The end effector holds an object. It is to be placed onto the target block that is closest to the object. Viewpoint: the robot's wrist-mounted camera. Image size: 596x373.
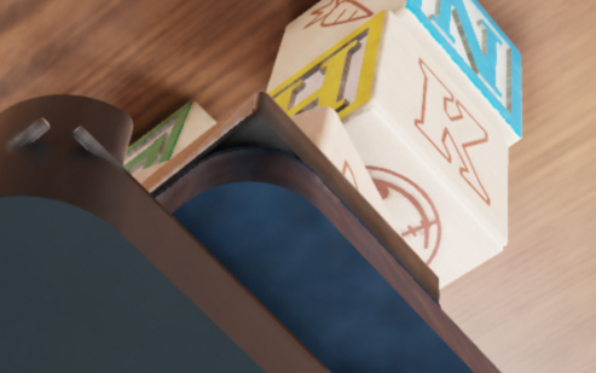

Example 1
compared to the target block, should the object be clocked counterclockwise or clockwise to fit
counterclockwise
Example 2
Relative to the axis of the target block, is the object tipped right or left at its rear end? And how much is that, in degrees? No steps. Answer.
left, 1°
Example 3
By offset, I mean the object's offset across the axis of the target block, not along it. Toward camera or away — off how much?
2.3 mm toward the camera.
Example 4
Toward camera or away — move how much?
2.3 mm away from the camera.
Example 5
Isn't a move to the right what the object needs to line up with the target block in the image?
Yes
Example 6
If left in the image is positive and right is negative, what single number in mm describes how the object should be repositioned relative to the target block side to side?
-10.9 mm
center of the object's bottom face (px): (280, 225)
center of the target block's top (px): (360, 230)
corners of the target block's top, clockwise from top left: (210, 210), (370, 98), (510, 249), (351, 346)
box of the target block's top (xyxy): [210, 98, 510, 346]
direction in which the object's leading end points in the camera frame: [0.07, -0.54, 0.84]
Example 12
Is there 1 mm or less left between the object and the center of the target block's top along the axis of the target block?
no
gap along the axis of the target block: 5.8 mm
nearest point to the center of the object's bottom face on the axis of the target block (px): (356, 254)
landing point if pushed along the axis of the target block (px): (286, 201)
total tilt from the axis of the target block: 1°
